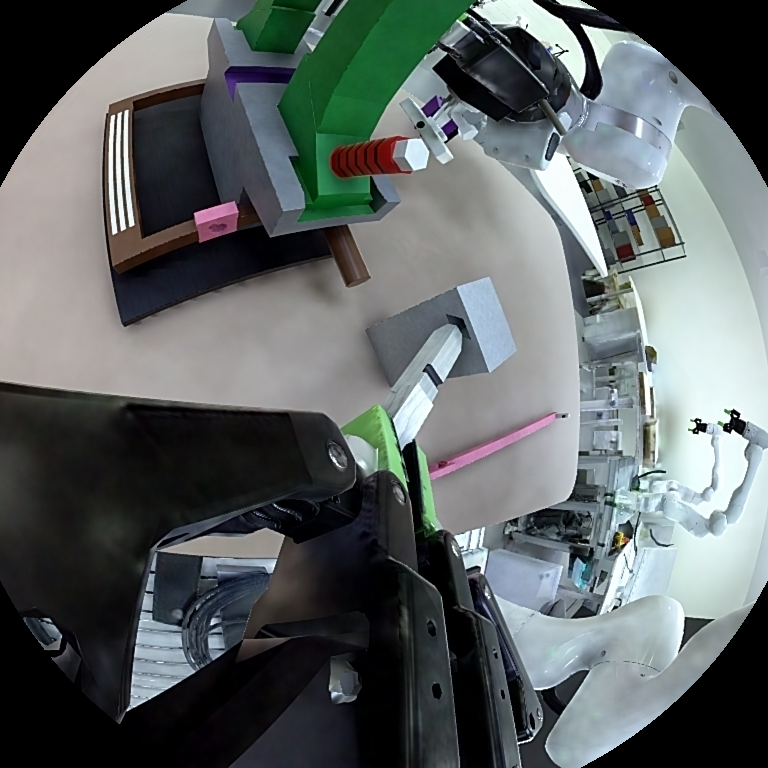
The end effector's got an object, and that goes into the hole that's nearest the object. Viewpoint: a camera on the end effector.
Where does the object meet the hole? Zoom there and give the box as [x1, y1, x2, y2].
[340, 290, 480, 430]
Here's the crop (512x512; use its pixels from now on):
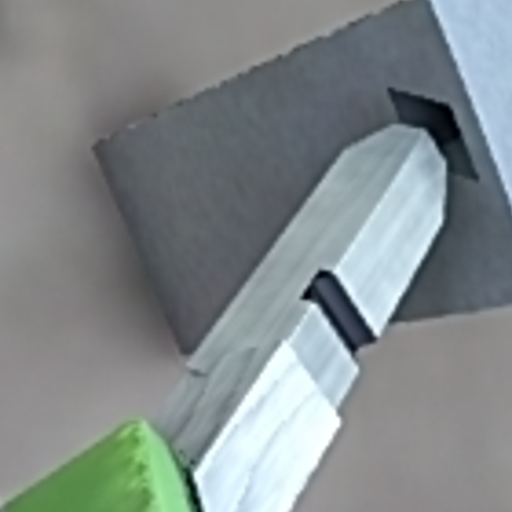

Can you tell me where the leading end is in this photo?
(420, 143)

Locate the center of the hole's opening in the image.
(432, 133)

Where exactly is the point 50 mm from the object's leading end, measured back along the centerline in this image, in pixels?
(280, 360)

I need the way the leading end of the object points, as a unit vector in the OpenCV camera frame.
[0.49, -0.63, 0.61]

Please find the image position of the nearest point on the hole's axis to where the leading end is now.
(419, 140)

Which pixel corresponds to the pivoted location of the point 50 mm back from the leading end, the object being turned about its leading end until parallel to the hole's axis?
(174, 270)

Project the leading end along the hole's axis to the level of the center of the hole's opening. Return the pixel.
(433, 137)

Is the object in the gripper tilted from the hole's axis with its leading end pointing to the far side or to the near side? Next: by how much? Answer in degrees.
Far side, 8°

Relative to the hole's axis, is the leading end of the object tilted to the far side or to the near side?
Far side

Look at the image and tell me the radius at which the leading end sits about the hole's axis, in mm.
0.5 mm
